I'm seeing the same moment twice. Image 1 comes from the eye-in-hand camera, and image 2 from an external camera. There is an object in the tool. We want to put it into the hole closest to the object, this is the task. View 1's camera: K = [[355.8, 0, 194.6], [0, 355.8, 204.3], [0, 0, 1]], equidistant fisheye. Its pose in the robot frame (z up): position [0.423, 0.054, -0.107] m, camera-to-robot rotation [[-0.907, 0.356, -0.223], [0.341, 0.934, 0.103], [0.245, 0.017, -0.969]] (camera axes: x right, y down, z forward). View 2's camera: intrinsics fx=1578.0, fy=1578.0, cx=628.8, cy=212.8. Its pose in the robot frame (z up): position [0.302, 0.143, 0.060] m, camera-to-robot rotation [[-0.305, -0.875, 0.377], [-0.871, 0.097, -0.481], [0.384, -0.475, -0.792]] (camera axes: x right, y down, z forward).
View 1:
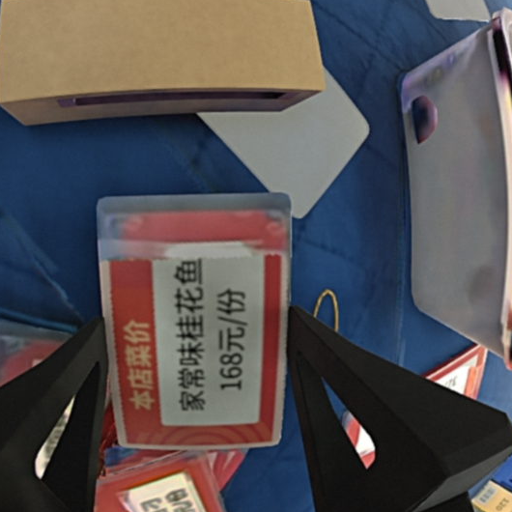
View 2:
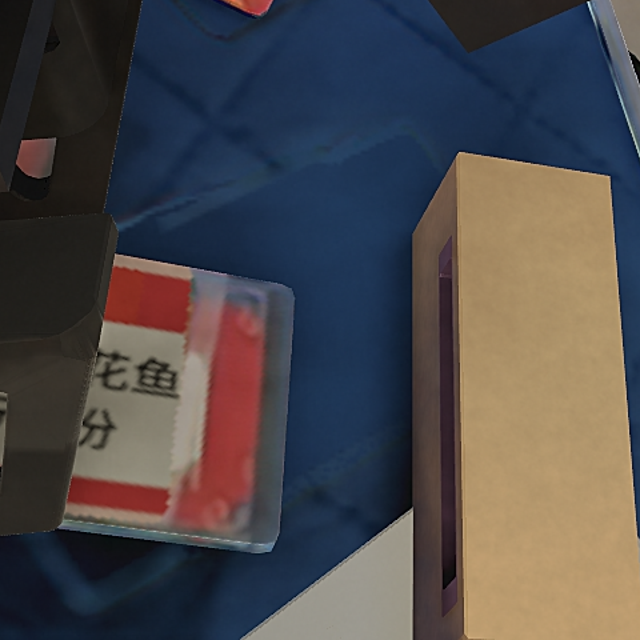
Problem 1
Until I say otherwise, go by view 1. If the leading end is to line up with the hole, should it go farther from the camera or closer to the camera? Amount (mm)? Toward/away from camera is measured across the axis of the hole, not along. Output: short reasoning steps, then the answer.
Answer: View 1: leading end at (193, 194), hole at (184, 95)
View 2: leading end at (286, 411), hole at (447, 416)
Let g be the gap along the axis, d the offset away from view 1's camera, and s the offset to the right in view 1
s ≈ 0.2 mm
In view 1 it looks 29.6 mm out along the axis: 0.96 g + 0.27 d = 29.6
In view 2 it looks 2.1 mm across the axis (down is positive): 0.6 d + 0.8 s = 2.1
Solving: g = 29.9 mm, d = 3.2 mm
=> Closer, 3.2 mm
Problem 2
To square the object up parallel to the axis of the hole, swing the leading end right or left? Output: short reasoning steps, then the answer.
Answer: Leading end at (193, 194)
50 mm back along its center line: (196, 348)
If it were straight, that would be at (206, 347)
The difference has a component of 9.6 px left
At about 3.07 px/mm, that's 9.6 / 3.07 = 3.1 mm
Its back end leans asin(3.1 / 50) = 4° that way, so its leading end points right
=> Left
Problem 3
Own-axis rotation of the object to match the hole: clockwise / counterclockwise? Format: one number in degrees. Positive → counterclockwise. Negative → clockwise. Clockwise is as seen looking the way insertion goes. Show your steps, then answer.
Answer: Across its leading end, its midline runs from (99, 196) to (287, 192)
Matched to the hole, that would run from (95, 196) to (280, 192)
So it's rolled about 13° counterclockwise
=> -13
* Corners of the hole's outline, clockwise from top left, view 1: (73, 98), (287, 92), (276, 98), (76, 105)
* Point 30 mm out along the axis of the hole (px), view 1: (192, 195)
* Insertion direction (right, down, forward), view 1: [-0.08, -1.00, -0.04]
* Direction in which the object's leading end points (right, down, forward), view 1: [-0.02, -1.00, -0.03]
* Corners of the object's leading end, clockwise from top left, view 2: (295, 288), (279, 543), (275, 552), (292, 298)
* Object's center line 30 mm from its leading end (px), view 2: (117, 385)
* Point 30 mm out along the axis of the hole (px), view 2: (288, 400)
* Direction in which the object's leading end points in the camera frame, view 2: [0.92, 0.20, 0.33]
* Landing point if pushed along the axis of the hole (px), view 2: (442, 426)
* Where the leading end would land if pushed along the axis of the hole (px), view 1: (185, 98)
